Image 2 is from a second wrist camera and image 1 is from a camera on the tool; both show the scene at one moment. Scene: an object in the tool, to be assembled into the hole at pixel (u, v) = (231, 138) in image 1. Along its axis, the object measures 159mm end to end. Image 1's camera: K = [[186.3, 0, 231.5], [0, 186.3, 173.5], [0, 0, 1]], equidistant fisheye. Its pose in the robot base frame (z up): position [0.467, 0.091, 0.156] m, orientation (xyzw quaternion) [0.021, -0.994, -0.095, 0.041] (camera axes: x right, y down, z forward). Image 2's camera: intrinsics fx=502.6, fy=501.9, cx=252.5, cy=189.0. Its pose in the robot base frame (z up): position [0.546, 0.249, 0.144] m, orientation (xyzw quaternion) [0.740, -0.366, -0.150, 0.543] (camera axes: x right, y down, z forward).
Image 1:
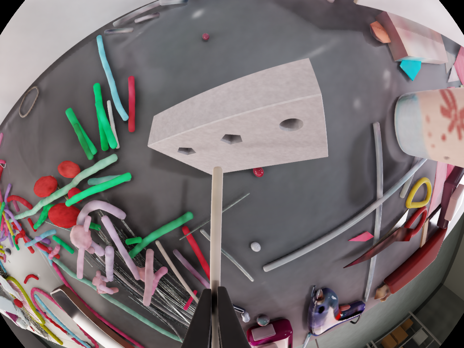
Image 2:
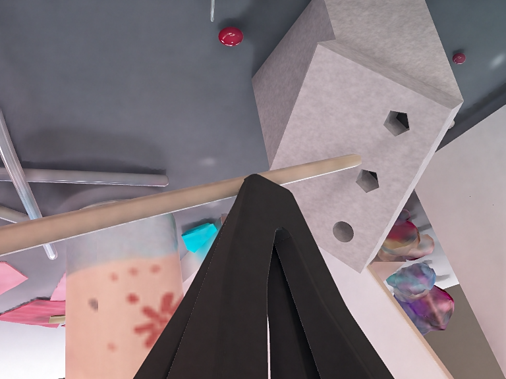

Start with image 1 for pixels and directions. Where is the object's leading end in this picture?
[217, 166]
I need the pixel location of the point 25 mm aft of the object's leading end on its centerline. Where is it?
[215, 225]
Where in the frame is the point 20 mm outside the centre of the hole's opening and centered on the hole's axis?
[230, 188]
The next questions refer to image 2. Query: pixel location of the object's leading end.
[358, 159]
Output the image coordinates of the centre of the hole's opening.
[368, 181]
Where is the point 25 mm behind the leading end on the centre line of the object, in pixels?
[322, 168]
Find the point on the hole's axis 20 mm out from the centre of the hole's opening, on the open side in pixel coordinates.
[347, 198]
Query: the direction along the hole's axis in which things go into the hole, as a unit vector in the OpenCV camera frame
[0.55, -0.30, 0.78]
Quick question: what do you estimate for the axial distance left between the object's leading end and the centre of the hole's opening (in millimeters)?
8.7
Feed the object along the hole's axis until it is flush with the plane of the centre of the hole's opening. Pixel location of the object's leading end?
[367, 153]
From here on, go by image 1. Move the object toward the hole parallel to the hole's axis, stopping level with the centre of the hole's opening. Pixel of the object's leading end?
[218, 147]
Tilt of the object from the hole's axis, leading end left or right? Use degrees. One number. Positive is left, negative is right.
-1
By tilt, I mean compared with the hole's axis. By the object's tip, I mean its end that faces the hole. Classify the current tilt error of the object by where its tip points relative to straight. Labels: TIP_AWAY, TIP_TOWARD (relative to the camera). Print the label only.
TIP_TOWARD
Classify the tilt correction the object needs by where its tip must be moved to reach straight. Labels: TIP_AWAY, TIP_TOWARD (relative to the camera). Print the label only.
TIP_AWAY
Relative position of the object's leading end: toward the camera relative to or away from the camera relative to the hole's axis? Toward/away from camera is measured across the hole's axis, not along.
away
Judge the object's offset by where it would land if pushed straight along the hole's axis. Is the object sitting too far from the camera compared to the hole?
Yes
